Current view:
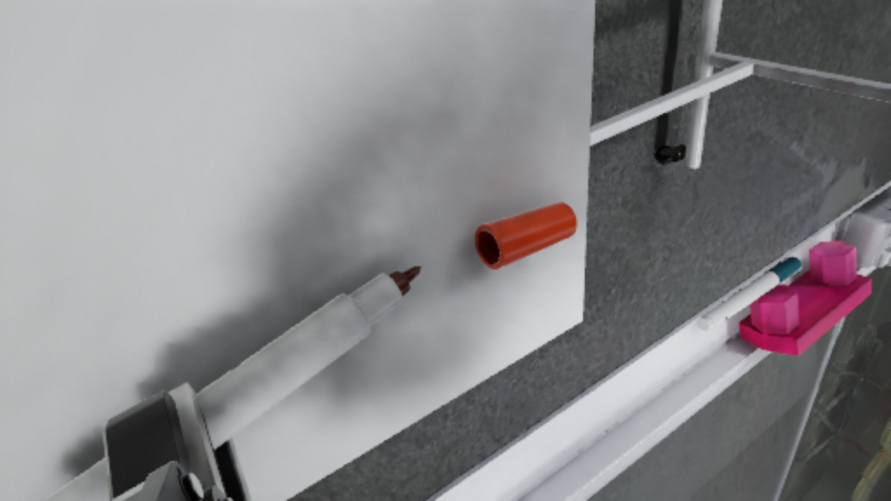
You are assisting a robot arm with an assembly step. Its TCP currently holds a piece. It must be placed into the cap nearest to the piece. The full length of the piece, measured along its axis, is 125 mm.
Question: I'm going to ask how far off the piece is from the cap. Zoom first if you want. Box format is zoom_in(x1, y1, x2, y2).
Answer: zoom_in(310, 110, 540, 340)
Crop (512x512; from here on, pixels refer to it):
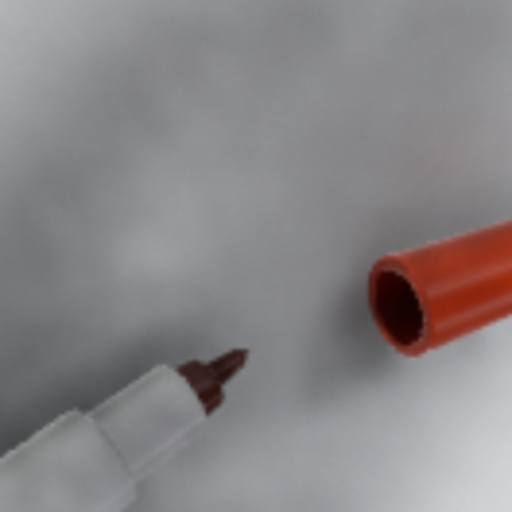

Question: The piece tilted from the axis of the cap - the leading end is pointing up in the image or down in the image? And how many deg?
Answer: 14.7 degrees up

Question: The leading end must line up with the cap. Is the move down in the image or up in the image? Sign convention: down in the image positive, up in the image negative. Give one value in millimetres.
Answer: 1.8

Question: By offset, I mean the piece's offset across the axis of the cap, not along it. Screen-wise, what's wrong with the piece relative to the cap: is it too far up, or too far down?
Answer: It's too far up on the screen.

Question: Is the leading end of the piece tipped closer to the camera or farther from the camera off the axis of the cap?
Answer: Closer

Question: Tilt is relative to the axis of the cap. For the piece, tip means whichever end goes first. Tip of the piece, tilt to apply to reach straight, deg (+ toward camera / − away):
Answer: -4.6°

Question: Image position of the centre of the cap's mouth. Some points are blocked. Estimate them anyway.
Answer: [397, 308]

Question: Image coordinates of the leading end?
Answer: [249, 349]

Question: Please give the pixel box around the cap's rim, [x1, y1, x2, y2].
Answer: [374, 270, 421, 344]

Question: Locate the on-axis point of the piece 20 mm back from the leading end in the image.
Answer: [139, 428]

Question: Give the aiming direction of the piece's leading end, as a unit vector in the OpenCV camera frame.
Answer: [0.74, -0.54, 0.40]

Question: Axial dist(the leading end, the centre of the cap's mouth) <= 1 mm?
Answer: No

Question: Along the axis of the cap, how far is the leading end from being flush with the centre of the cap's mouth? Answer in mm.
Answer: 26.6 mm

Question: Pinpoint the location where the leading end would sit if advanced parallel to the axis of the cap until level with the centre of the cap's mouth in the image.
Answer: [394, 296]
